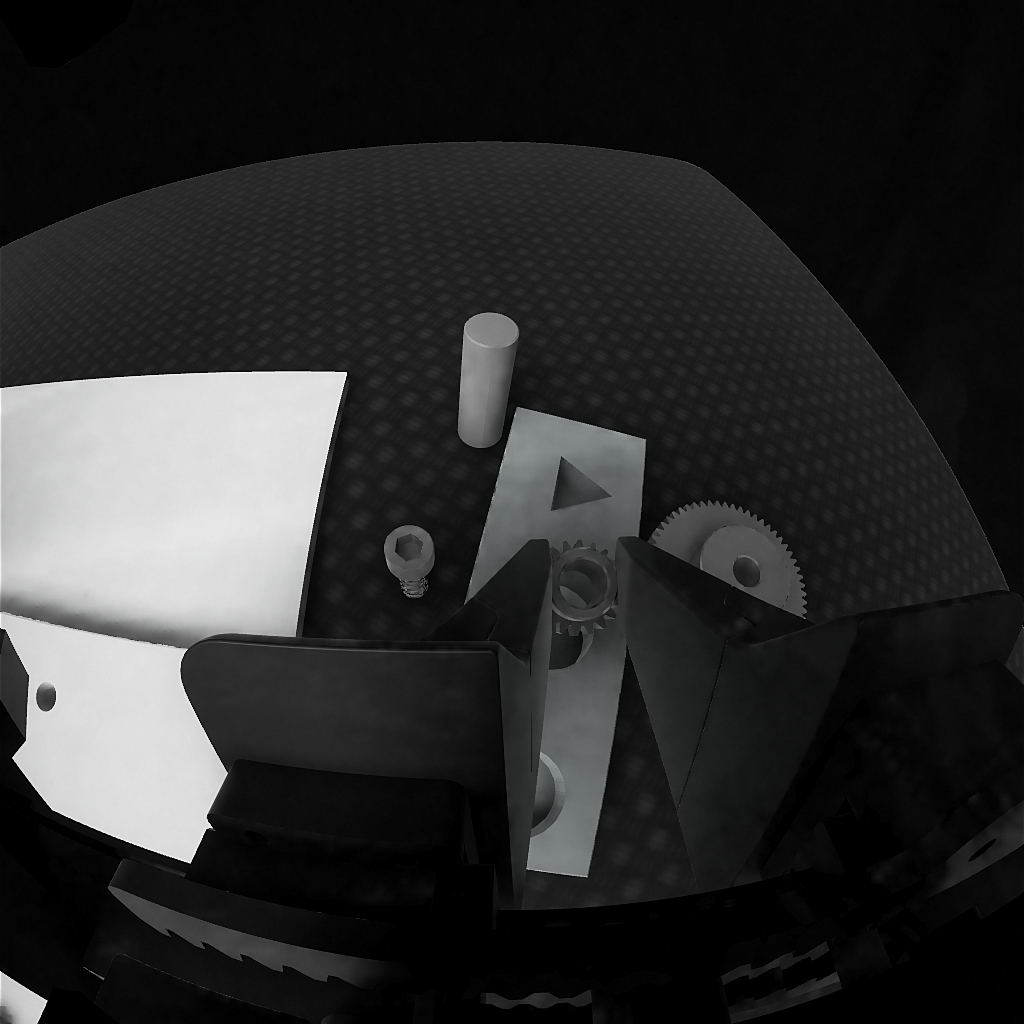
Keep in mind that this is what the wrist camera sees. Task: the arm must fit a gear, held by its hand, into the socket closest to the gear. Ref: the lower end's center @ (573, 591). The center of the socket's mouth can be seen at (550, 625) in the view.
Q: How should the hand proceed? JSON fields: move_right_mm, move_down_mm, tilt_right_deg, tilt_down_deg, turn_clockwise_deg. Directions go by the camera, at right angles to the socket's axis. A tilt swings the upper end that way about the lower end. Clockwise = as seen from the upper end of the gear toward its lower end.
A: {"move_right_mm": -4.0, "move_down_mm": 6.2, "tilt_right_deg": 7, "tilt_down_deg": -16, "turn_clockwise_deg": 0}

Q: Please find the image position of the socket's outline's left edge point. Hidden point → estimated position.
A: (505, 624)

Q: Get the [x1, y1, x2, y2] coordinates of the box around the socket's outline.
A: [505, 583, 594, 669]

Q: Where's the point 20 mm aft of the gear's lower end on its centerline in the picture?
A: (583, 583)

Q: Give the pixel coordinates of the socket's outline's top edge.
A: (549, 583)

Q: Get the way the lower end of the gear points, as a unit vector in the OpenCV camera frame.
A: [0.01, 0.23, 0.97]

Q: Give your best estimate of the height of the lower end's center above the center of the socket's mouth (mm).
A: 10 mm

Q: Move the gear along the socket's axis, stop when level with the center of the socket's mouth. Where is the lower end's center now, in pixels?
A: (564, 604)

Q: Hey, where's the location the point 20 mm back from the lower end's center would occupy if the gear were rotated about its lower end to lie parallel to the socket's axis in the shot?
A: (593, 559)
